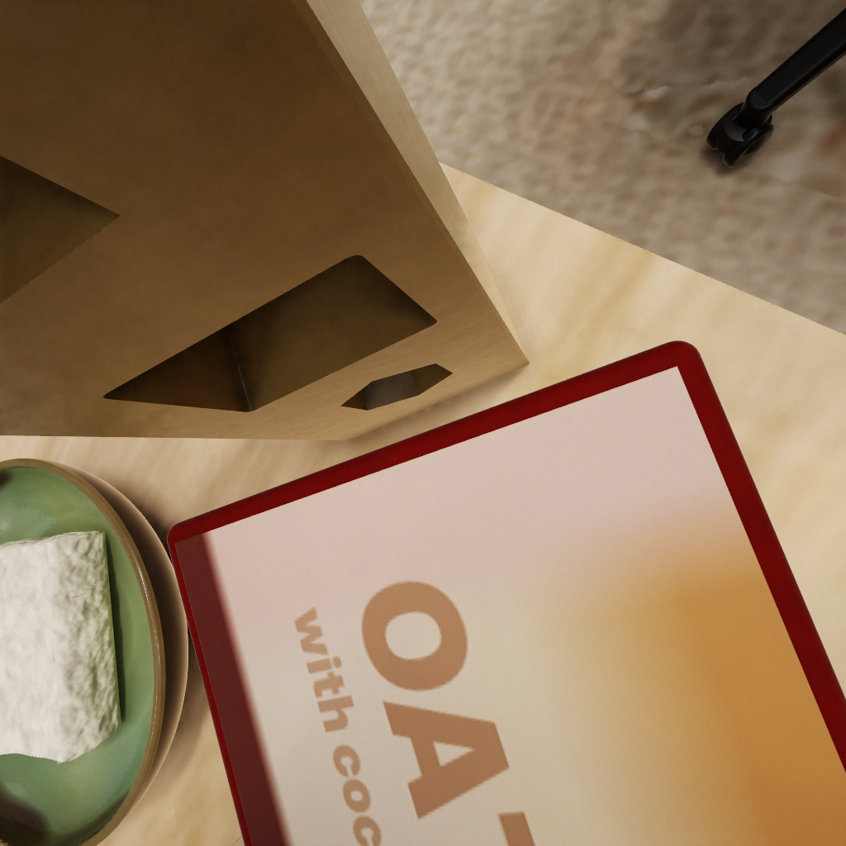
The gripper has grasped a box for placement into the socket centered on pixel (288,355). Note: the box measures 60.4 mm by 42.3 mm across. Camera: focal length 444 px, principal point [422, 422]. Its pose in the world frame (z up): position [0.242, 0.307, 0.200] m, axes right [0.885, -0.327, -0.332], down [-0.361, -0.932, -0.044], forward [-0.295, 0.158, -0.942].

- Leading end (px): [433, 442]
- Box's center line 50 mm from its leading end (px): [554, 800]
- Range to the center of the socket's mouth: 10.5 cm
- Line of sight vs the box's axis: 86 degrees
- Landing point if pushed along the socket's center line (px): [365, 248]
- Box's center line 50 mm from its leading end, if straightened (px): [563, 809]

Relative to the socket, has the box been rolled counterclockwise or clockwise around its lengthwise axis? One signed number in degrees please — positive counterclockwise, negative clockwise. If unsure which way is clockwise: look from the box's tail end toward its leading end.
-1

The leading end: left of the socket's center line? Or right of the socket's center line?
Right

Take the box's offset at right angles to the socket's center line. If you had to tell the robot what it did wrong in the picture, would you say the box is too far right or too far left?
I'd say it's too far right.

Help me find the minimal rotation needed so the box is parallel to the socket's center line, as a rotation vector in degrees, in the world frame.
[-2, 0, 1]

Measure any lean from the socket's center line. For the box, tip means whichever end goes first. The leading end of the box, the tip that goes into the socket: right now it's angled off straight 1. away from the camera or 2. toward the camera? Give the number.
2

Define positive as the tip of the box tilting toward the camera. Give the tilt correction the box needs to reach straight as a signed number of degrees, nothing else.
-2

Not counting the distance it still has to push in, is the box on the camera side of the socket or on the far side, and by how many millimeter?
On the camera side, 33.2 mm.

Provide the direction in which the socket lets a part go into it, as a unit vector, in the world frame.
[0.00, 1.00, 0.00]

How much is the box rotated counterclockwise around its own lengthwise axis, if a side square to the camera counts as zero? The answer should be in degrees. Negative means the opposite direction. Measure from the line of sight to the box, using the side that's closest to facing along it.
16
